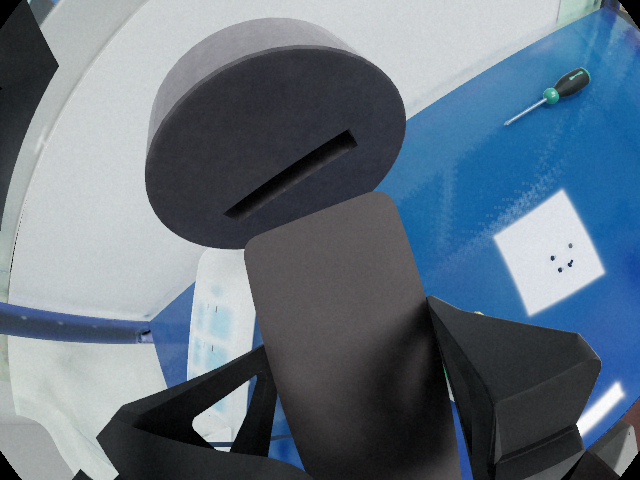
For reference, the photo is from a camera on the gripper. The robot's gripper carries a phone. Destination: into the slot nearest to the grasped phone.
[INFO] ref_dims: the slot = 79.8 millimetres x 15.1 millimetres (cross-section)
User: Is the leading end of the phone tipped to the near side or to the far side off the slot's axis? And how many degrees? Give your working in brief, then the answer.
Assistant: If it were straight, the phone would be seen about 61° from end-on
It's seen about 71° from end-on
Its rear end leans 71 - 61 = 10° to the far side, so its leading end points to the near side
Final answer: Near side, 10 deg
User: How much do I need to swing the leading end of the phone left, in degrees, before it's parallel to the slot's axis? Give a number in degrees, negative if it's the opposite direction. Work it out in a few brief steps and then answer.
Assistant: Leading end at (312, 218)
50 mm back along its center line: (341, 323)
If it were straight, that would be at (357, 317)
The difference has a component of 17.6 px left
At about 2.37 px/mm, that's 17.6 / 2.37 = 7.4 mm
Its rear end leans asin(7.4 / 50) = 9° that way, so its leading end points right
Final answer: 9
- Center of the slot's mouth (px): (288, 178)
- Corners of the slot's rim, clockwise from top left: (222, 214), (349, 128), (358, 145), (239, 222)
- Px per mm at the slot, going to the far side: 1.2
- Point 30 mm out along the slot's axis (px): (308, 225)
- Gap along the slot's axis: 26.9 mm
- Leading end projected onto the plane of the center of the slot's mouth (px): (293, 177)
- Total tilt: 13 deg
